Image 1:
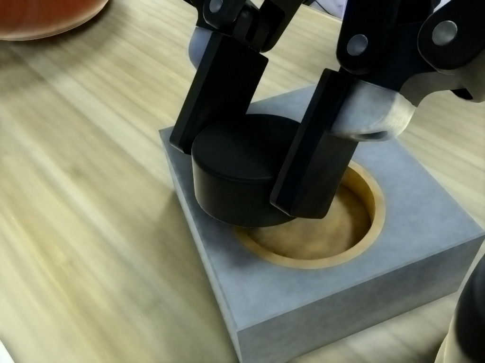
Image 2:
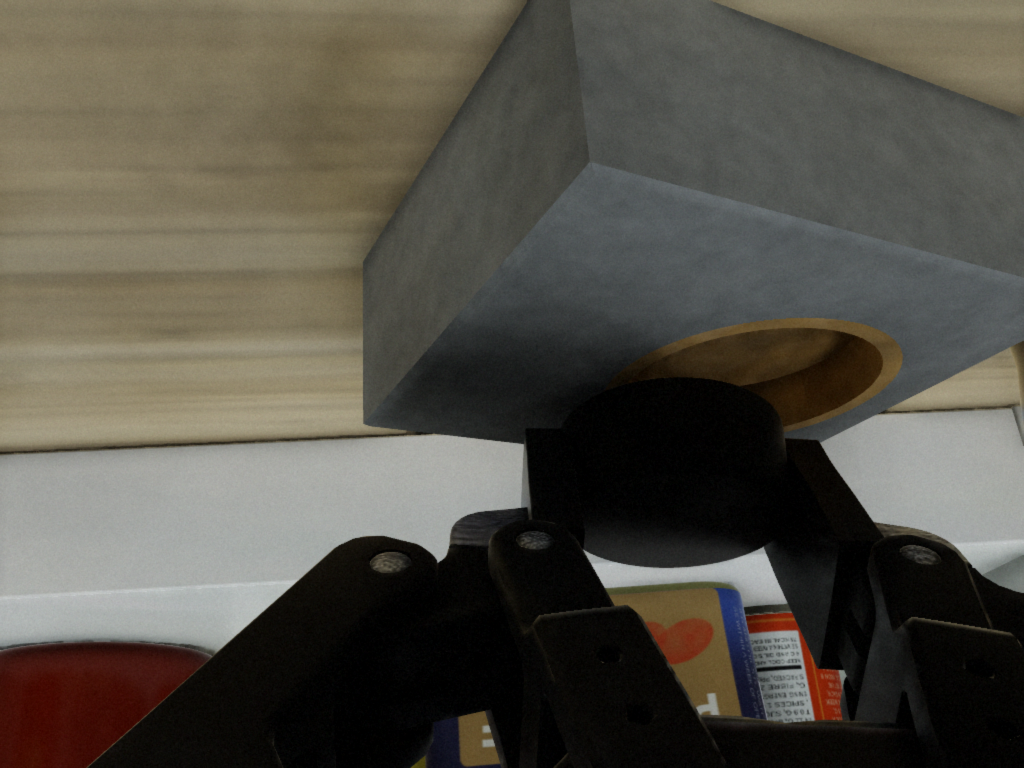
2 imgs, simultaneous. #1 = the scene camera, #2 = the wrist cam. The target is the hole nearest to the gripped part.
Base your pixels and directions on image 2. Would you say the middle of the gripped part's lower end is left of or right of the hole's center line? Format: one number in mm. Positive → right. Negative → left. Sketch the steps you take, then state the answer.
Leading end at (668, 438), hole at (748, 388)
Gap along the axis ≈ 5.0 mm
Pushed straight in, it lands at (664, 412)
Its miss has a component of 85.8 px left
Scale that way ≈ 5.85 px/mm
Offset = 85.8 / 5.85 = 14.7 mm
Answer: -14.7
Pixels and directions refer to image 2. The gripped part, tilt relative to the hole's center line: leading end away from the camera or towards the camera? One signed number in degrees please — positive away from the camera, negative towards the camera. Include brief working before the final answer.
If it were straight, the gripped part would be seen about 70° from end-on
It's seen about 60° from end-on
Its back end leans 70 - 60 = 10° towards the camera, so its leading end points away from the camera
Answer: 10
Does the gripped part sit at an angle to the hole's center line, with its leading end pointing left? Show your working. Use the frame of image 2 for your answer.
Leading end at (668, 438)
10 mm back along its center line: (672, 488)
If it were straight, that would be at (676, 492)
The difference has a component of 2.9 px left
At about 5.92 px/mm, that's 2.9 / 5.92 = 0.5 mm
Its back end leans asin(0.5 / 10) = 3° that way, so its leading end points right
Answer: No
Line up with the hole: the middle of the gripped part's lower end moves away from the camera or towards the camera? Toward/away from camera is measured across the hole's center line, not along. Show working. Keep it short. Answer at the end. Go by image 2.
Image 2: leading end at (668, 438), hole at (748, 388)
Image 1: leading end at (256, 187), hole at (304, 201)
Let g be the gap along the axis, d the offset away from image 2's camera, and s the offset to the right in image 2
s ≈ -14.7 mm
In image 2 it looks 6.2 mm out along the axis: 0.92 g + 0.38 d + 0.02 s = 6.2
In image 1 it looks 4.1 mm out along the axis: 0.65 g - 0.7 d - 0.29 s = 4.1
Solving: g = 5.0 mm, d = 4.9 mm
Answer: Towards
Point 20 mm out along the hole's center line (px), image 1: (305, 156)
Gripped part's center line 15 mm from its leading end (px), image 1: (255, 147)
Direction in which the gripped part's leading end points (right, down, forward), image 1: [0.03, 0.80, 0.59]
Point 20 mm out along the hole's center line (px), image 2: (768, 501)
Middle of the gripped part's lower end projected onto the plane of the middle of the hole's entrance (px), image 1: (257, 197)
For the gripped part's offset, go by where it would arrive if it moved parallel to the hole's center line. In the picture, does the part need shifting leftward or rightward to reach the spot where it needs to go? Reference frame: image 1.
It needs shifting rightward.
